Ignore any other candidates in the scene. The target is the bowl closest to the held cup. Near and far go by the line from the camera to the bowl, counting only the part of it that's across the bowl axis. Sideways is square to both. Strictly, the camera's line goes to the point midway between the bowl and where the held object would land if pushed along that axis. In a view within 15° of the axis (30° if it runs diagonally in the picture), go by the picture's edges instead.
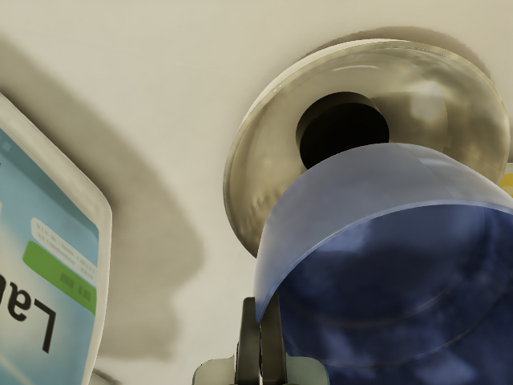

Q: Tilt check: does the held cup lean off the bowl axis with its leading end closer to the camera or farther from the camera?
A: Farther
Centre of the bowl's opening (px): x=367, y=183
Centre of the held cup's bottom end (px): x=371, y=242
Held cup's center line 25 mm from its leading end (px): x=389, y=281
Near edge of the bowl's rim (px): x=314, y=67
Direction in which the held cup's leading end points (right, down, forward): [-0.07, -0.51, 0.85]
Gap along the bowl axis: 38.6 mm
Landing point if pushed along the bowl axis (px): x=347, y=189
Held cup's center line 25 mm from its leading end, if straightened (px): x=390, y=286
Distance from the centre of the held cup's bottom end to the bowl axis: 10.1 mm
